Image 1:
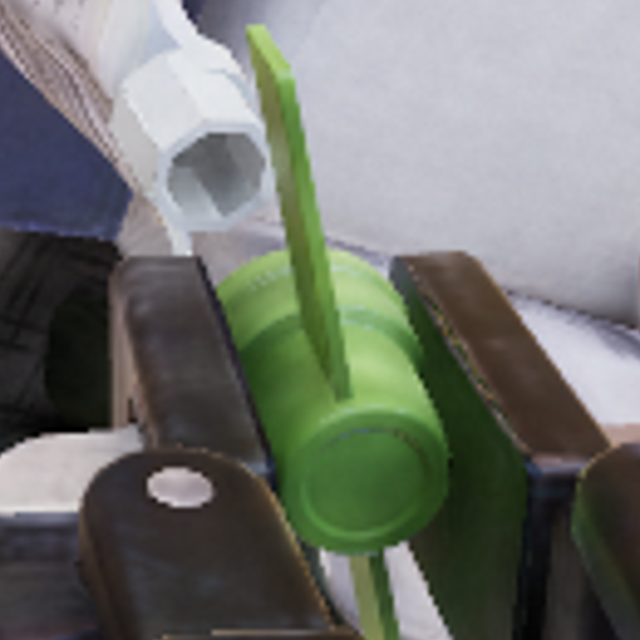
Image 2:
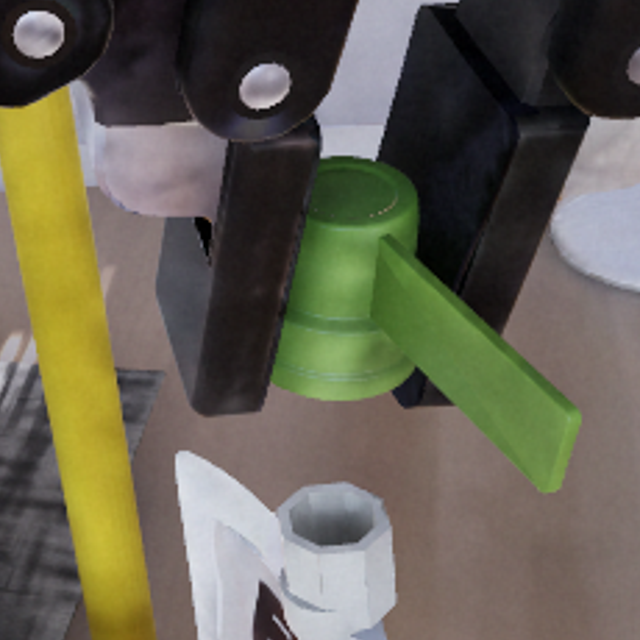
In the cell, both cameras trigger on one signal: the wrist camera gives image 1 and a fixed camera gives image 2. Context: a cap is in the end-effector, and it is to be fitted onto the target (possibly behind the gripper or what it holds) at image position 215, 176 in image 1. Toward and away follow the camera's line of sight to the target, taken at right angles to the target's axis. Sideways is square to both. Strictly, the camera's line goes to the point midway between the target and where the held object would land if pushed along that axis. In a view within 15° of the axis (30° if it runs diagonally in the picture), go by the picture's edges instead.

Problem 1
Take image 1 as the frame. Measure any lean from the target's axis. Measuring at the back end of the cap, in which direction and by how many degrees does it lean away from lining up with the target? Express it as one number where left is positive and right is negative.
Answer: +2°
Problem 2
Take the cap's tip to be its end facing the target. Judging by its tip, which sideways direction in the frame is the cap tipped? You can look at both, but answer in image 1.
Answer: Right
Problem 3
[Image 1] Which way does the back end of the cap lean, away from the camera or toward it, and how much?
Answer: Toward the camera, 10 degrees.
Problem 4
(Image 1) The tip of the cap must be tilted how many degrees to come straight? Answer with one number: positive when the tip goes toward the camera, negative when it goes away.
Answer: +10°
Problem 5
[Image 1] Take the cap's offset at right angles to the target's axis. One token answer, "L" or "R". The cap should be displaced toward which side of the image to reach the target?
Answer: R
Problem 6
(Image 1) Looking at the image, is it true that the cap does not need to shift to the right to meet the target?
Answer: No
